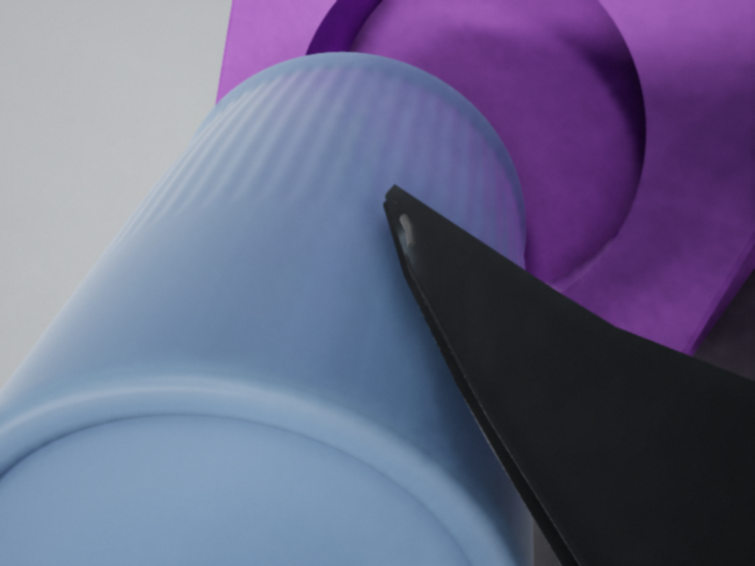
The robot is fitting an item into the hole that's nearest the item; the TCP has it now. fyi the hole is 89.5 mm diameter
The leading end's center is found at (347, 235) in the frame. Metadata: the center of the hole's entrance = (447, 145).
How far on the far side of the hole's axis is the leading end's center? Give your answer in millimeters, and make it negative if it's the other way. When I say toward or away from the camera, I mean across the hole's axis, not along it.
25
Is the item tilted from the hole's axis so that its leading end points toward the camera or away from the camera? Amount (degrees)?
away, 18.8°
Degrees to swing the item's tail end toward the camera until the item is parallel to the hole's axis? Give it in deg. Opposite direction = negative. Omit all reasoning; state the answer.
-18.8
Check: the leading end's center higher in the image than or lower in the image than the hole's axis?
lower
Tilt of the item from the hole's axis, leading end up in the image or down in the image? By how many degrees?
up, 14.1°
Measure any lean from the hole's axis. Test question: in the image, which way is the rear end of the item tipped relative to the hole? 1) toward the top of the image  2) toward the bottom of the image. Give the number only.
2
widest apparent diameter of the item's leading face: 352 px
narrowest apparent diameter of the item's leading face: 328 px
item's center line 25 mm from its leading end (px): (334, 277)
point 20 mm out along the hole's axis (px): (414, 157)
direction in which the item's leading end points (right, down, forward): [0.07, -0.41, 0.91]
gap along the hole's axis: 18 mm
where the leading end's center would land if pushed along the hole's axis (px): (381, 219)
